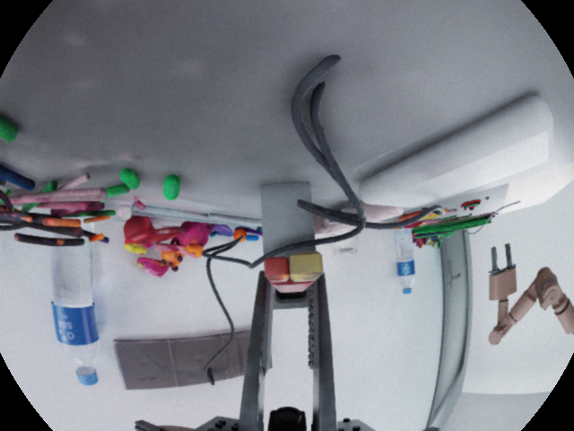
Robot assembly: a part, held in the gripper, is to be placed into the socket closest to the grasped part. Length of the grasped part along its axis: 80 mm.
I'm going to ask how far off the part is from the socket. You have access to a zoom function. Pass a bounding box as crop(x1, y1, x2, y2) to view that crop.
crop(230, 230, 340, 340)
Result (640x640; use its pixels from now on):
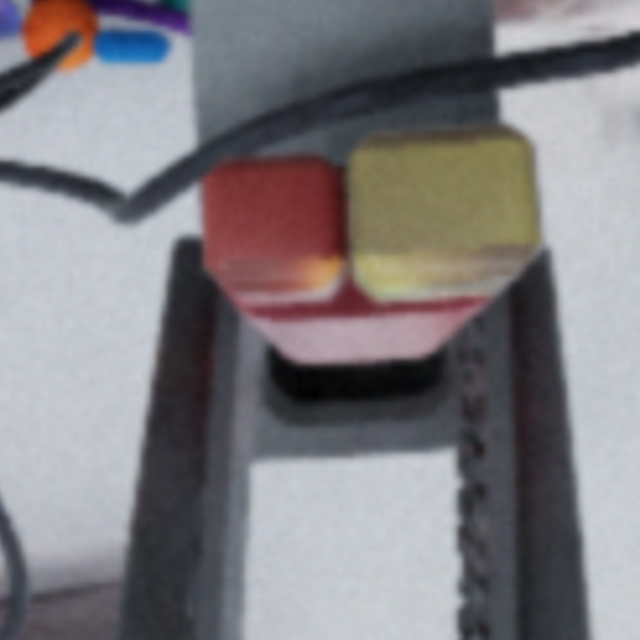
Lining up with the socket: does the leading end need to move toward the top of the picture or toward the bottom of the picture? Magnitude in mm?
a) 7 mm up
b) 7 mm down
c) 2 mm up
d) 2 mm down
b
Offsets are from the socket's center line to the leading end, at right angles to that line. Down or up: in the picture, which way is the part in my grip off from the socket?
up
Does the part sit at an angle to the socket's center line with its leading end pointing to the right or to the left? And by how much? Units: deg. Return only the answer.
left, 1°
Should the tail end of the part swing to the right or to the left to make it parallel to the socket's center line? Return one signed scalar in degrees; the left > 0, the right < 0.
1
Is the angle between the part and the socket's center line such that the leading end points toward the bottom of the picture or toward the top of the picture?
down
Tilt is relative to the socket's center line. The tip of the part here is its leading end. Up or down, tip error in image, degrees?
Down 11°
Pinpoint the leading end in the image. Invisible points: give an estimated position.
[360, 317]
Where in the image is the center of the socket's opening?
[355, 370]
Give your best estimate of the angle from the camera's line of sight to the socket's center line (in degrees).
9°
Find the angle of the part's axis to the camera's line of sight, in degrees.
5°
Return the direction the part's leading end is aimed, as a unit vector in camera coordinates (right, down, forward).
[0.02, 0.39, 0.92]
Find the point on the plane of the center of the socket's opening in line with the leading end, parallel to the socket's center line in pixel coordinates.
[360, 315]
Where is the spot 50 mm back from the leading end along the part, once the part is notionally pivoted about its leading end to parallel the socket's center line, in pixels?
[355, 384]
